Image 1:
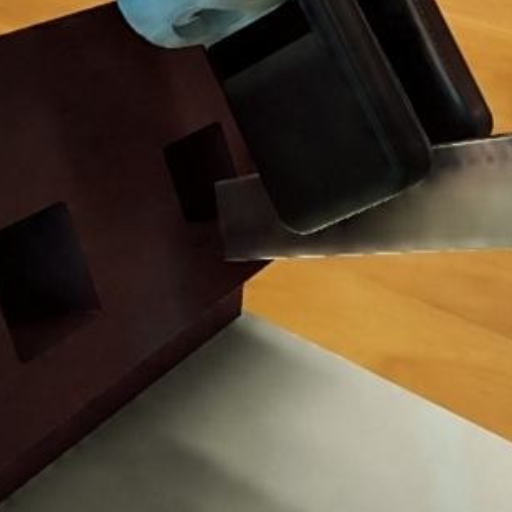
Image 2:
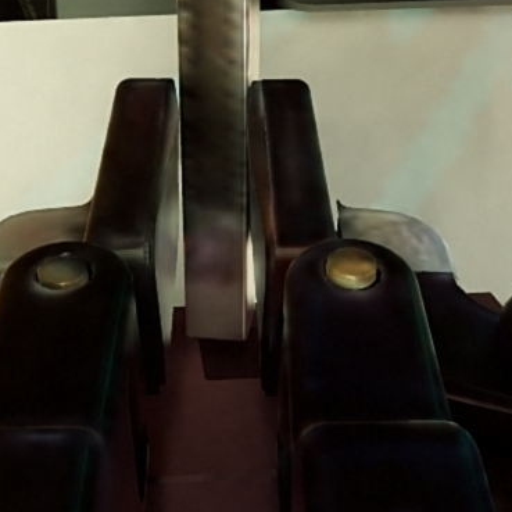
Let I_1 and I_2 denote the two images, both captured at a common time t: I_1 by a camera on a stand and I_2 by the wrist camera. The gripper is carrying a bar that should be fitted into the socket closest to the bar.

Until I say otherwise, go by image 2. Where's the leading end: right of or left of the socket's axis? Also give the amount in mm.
3.1 mm left
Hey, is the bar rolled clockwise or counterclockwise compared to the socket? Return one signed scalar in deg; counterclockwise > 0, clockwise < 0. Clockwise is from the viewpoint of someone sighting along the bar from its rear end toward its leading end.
-14
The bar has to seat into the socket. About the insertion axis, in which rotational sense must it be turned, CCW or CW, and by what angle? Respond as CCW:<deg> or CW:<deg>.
CCW:14
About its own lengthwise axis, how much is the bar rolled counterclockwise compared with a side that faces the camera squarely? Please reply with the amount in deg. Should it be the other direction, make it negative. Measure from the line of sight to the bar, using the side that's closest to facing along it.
-8
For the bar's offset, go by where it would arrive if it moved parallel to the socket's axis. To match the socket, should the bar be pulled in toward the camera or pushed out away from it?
Pulled in
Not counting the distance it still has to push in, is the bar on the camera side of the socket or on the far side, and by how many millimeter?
On the far side, 6.0 mm.
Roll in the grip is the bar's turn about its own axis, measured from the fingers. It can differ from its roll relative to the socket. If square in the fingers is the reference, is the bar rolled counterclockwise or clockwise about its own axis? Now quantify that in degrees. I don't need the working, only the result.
8 degrees clockwise
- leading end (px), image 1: [238, 216]
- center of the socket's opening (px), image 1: [207, 182]
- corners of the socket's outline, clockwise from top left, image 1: [161, 148], [219, 118], [250, 214], [195, 251]
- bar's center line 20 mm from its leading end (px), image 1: [346, 205]
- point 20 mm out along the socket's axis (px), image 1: [314, 168]
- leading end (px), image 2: [221, 324]
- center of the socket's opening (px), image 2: [242, 351]
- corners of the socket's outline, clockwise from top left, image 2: [196, 329], [275, 325], [291, 376], [205, 381]
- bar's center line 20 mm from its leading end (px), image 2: [220, 198]
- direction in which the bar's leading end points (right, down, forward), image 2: [0.00, 0.90, 0.44]
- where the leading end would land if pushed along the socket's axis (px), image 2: [221, 332]
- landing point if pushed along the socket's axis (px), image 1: [232, 217]
